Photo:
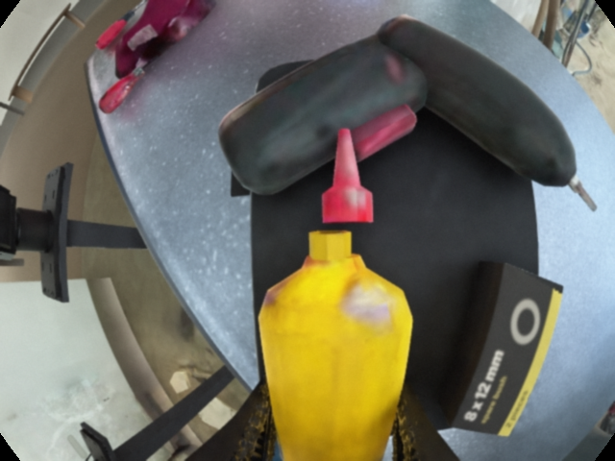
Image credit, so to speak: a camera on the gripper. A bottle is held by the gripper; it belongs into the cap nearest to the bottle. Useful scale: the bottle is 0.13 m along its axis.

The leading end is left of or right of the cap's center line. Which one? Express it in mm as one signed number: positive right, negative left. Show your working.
Leading end at (329, 232), cap at (347, 221)
Gap along the axis ≈ 4.0 mm
Pushed straight in, it lands at (329, 221)
Its miss has a component of 17.9 px left
Scale that way ≈ 2.63 px/mm
Offset = 17.9 / 2.63 = 6.8 mm
Final answer: -6.8

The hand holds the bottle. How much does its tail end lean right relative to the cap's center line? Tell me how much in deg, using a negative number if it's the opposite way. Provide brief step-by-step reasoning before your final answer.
Leading end at (329, 232)
50 mm back along its center line: (330, 352)
If it were straight, that would be at (327, 356)
The difference has a component of 2.6 px right
At about 2.45 px/mm, that's 2.6 / 2.45 = 1.1 mm
Its tail end leans asin(1.1 / 50) = 1° that way, so its leading end points left
Final answer: 1

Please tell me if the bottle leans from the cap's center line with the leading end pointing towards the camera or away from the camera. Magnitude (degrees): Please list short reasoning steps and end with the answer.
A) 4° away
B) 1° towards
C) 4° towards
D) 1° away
If it were straight, the bottle would be seen about 91° from end-on
It's seen about 95° from end-on
Its tail end leans 95 - 91 = 4° away from the camera, so its leading end points towards the camera
Final answer: C

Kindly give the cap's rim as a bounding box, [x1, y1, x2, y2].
[326, 221, 369, 222]

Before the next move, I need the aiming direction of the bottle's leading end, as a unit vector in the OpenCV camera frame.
[-0.03, -1.00, -0.08]

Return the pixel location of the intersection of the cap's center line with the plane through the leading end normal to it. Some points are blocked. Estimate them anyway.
(347, 231)
